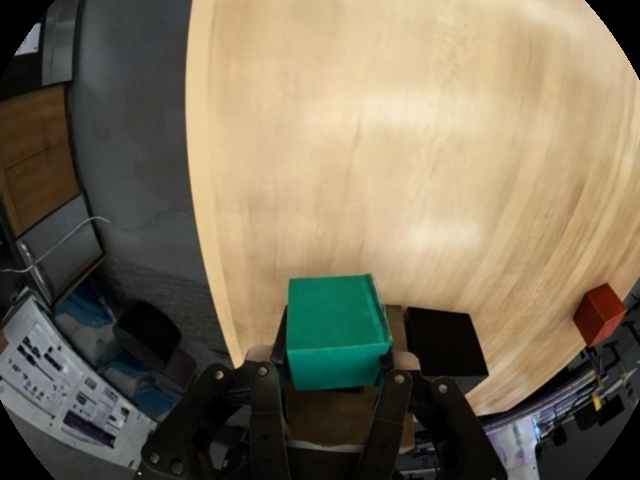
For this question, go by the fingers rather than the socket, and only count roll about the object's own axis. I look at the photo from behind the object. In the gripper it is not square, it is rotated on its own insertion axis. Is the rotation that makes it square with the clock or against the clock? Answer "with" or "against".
with
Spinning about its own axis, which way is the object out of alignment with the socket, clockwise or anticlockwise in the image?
It's out anticlockwise.
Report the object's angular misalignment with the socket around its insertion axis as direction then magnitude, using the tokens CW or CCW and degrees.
CCW 11
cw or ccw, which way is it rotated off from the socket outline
ccw
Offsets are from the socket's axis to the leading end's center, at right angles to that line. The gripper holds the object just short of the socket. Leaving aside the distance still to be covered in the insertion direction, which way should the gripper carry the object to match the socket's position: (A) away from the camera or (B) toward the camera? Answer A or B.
A
